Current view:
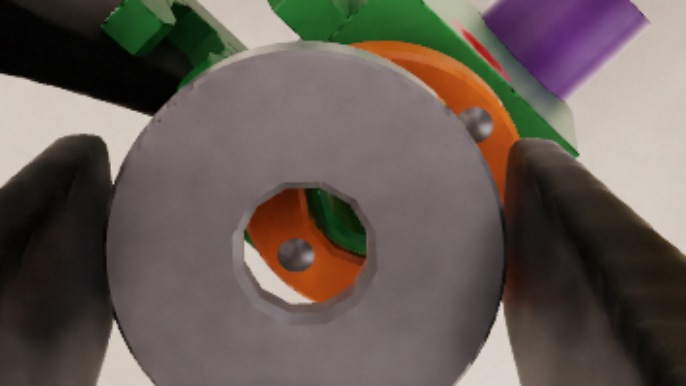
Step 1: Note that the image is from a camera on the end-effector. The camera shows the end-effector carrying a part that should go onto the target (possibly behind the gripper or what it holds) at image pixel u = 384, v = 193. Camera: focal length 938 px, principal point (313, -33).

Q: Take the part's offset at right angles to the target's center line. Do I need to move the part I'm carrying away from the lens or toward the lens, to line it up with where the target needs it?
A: I need to move it away from the lens.
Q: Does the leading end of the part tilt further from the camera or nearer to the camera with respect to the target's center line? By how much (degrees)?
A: 11° further
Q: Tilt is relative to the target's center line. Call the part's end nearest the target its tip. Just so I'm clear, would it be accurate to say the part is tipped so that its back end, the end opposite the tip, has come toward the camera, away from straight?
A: Yes
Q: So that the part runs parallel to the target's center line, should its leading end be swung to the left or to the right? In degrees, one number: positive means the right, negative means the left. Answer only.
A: 1
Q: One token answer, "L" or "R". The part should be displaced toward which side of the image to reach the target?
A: R
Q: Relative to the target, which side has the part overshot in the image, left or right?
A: Left
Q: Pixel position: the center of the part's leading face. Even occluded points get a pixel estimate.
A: (306, 225)
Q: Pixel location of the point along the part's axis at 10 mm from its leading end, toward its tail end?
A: (304, 252)
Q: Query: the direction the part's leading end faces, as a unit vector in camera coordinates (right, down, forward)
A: [0.01, -0.03, 1.00]
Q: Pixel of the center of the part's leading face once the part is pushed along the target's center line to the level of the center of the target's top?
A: (307, 191)
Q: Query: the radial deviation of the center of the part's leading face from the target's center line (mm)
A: 10.4
